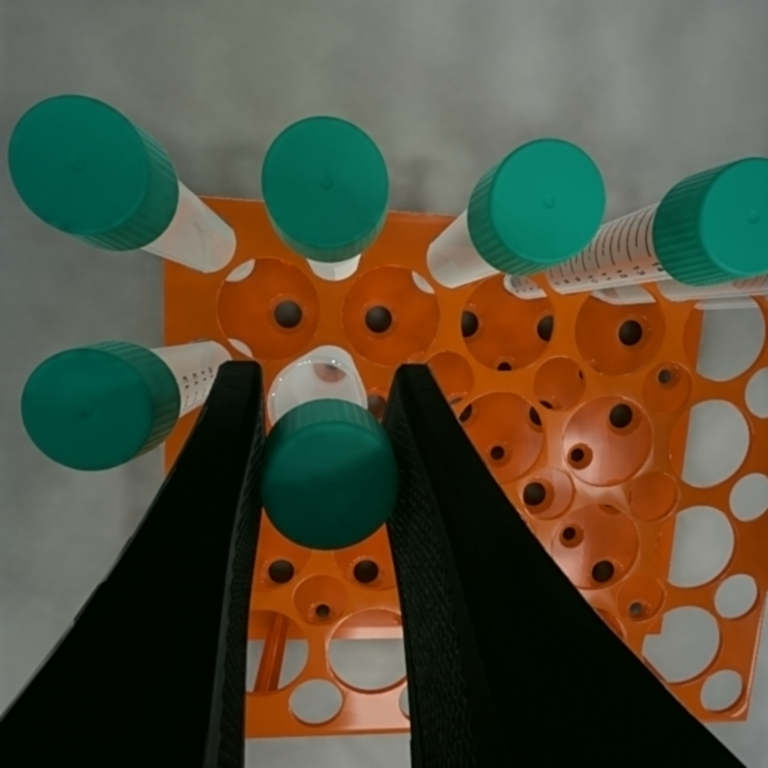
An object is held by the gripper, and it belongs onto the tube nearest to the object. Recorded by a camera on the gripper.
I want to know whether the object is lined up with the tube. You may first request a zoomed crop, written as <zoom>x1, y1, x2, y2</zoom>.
<zoom>190, 320, 500, 630</zoom>
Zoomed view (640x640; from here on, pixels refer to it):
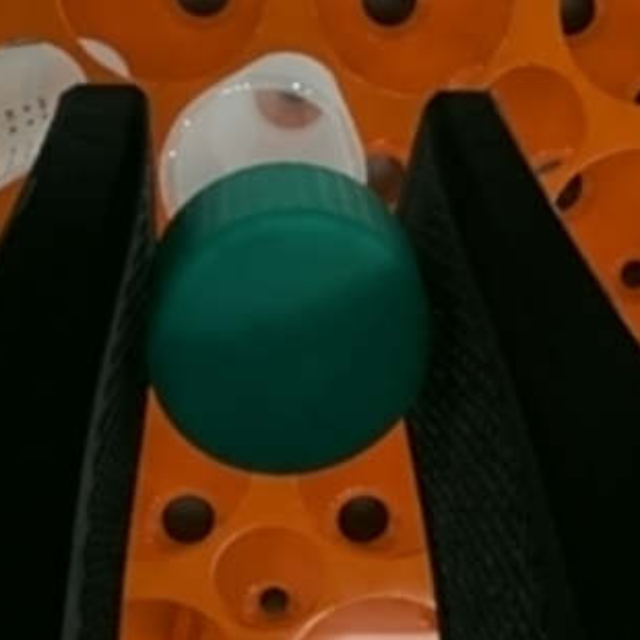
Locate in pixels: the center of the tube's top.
(264, 176)
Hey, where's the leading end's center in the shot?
(284, 290)
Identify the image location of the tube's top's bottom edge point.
(265, 277)
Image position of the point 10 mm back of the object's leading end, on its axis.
(292, 342)
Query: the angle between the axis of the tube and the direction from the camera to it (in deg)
10°
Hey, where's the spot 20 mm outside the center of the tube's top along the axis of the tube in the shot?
(246, 234)
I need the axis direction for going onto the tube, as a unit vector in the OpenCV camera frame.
[-0.09, -0.12, 0.99]
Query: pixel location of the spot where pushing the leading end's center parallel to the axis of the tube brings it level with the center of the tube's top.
(284, 284)
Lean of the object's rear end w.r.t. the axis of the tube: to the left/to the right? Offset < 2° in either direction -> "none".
Right
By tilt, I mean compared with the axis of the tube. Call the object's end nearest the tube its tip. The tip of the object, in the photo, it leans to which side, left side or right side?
left
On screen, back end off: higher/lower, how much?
Lower, 5°
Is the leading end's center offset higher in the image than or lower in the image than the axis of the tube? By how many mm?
Lower, 8.9 mm
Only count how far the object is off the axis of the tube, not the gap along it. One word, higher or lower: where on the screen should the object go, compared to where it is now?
higher
